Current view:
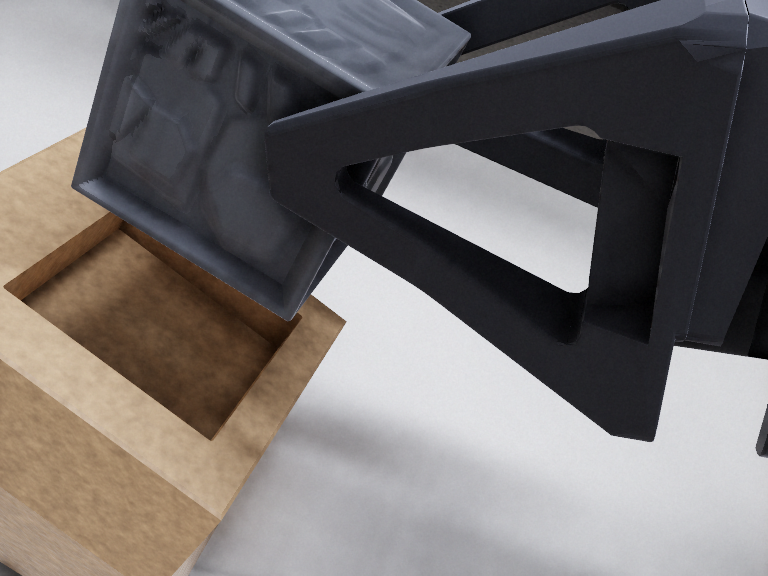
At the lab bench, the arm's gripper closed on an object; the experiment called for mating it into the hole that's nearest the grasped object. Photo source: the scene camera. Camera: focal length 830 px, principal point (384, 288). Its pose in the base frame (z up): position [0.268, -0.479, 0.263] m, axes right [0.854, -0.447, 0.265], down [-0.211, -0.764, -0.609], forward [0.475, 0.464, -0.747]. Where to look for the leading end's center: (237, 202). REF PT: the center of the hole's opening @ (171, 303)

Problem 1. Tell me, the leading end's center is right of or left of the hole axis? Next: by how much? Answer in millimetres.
0.0 mm
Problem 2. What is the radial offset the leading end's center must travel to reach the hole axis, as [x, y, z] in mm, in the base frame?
[-1.7, -1.9, 0.6]
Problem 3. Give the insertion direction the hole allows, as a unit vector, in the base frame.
[-0.35, 0.00, -0.94]
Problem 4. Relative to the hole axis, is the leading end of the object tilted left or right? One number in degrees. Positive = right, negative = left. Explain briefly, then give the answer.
Leading end at (237, 202)
50 mm back along its center line: (318, 12)
If it were straight, that would be at (350, 28)
The difference has a component of 35.8 px left
At about 5.15 px/mm, that's 35.8 / 5.15 = 7.0 mm
Its rear end leans asin(7.0 / 50) = 8° that way, so its leading end points right
=> +8
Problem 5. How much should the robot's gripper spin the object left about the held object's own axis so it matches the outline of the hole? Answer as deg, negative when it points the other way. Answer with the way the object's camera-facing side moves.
-1
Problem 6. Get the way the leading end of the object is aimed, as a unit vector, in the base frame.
[-0.23, -0.07, -0.97]
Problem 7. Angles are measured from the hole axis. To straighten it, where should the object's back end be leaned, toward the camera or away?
It should be leaned away from the camera.
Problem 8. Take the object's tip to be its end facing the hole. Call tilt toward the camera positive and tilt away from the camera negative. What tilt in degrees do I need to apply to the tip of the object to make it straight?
+2°
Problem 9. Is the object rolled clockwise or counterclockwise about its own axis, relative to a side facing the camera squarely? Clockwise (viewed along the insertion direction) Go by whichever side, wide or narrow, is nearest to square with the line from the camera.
Clockwise
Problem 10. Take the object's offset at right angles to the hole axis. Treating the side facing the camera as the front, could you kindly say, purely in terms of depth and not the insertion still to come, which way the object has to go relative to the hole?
Toward the front
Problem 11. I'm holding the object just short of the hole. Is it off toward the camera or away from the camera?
It's off away from the camera.
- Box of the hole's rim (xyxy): [1, 191, 303, 442]
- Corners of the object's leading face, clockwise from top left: (68, 187), (196, 105), (372, 213), (288, 323)
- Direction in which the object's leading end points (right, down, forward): [-0.42, 0.69, 0.59]
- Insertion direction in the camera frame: [-0.55, 0.64, 0.53]
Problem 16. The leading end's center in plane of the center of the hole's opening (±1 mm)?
No
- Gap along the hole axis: 34.9 mm
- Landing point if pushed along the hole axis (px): (175, 297)
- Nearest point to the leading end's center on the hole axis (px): (234, 207)
